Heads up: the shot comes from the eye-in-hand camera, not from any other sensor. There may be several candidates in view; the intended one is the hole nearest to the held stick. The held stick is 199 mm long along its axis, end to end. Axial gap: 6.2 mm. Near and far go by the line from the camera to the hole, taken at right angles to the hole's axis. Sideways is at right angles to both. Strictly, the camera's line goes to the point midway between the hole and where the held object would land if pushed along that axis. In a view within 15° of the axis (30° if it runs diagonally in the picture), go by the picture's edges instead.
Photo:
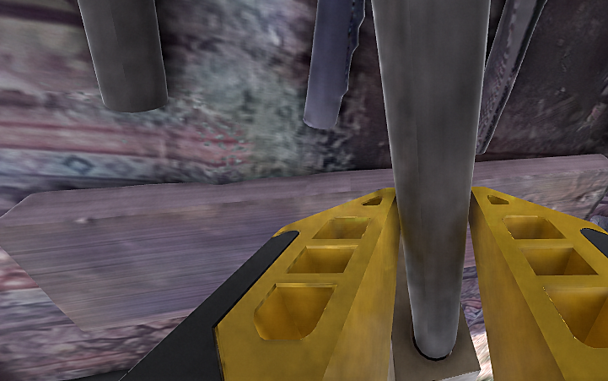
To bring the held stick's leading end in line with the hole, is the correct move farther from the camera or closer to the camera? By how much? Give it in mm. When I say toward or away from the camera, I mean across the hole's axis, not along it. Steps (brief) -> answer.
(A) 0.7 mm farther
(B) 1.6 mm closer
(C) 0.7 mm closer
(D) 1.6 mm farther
Leading end at (435, 330), hole at (433, 332)
Gap along the axis ≈ 6.2 mm
Pushed straight in, it lands at (433, 335)
Its miss has a component of 3.3 px closer to the camera
Scale that way ≈ 2.09 px/mm
Offset = 3.3 / 2.09 = 1.6 mm
Final answer: D
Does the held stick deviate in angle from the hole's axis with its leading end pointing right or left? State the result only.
Right
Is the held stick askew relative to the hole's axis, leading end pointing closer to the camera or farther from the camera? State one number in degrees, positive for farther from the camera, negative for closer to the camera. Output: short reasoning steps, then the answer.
If it were straight, the held stick would be seen about 24° from end-on
It's seen about 17° from end-on
Its back end leans 24 - 17 = 7° closer to the camera, so its leading end points farther from the camera
Final answer: 7
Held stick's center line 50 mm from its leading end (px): (434, 286)
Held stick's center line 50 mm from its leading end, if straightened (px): (451, 277)
